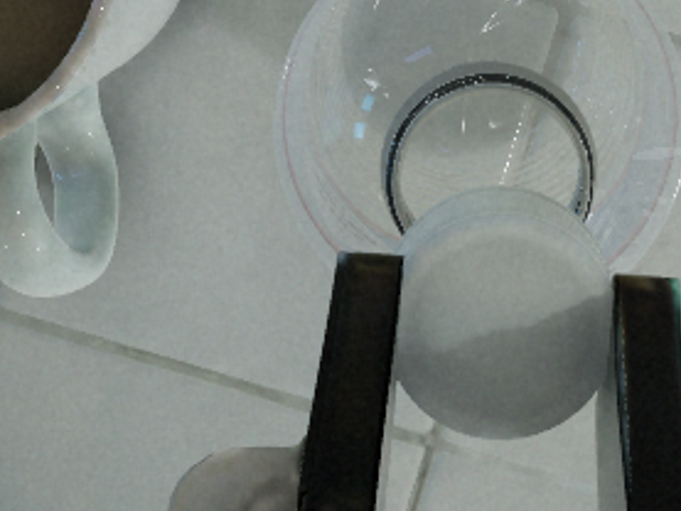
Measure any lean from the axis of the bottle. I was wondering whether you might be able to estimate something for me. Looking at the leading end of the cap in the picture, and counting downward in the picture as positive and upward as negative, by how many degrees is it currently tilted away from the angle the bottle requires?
-3°
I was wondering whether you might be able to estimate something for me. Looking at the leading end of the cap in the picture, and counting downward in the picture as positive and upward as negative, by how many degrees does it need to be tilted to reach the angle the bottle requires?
+3°
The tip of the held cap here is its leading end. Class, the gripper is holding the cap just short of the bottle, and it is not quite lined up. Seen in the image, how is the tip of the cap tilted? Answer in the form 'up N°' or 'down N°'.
up 3°
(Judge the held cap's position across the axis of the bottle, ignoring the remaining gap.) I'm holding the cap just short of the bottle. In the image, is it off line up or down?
down
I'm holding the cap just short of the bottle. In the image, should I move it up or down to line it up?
up
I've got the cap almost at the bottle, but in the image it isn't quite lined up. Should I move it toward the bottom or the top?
top
